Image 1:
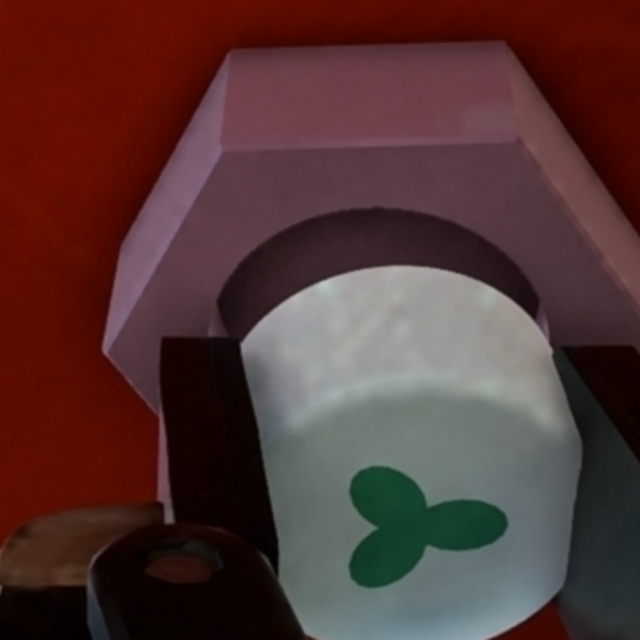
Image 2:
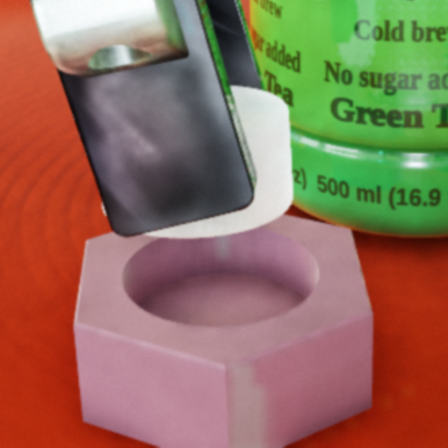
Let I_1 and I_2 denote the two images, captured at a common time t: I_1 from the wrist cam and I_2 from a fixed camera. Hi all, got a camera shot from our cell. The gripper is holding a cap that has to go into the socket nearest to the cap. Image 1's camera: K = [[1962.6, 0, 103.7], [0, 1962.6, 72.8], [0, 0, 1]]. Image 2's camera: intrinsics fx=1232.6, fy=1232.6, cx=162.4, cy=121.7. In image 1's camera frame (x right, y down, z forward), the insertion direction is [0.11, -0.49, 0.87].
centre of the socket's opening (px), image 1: x=377, y=349
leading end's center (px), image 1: x=387, y=403
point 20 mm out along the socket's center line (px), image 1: x=379, y=490
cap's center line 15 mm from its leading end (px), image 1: x=413, y=516
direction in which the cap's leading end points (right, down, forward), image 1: [-0.01, -0.47, 0.88]
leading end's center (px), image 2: x=197, y=205
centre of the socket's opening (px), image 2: x=220, y=272
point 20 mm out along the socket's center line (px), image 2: x=215, y=161
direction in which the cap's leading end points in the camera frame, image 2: [0.07, 0.96, 0.28]
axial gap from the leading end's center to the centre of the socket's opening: 12.0 mm
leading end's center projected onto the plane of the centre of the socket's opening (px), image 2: x=201, y=270
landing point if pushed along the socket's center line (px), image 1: x=385, y=322
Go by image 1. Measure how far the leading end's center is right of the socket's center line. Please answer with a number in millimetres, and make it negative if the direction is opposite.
0.9
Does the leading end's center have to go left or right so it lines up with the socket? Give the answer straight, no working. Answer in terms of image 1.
left
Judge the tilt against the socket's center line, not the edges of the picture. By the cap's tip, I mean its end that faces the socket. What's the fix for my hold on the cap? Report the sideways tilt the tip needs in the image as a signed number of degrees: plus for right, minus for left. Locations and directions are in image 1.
7°
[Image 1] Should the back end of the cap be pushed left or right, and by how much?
Left, 7°
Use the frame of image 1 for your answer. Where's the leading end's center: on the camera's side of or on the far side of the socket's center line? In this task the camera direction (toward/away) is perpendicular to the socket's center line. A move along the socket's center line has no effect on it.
camera's side
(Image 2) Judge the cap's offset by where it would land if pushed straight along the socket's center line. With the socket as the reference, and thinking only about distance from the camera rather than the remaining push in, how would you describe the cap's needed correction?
Closer to the camera
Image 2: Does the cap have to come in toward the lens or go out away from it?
in
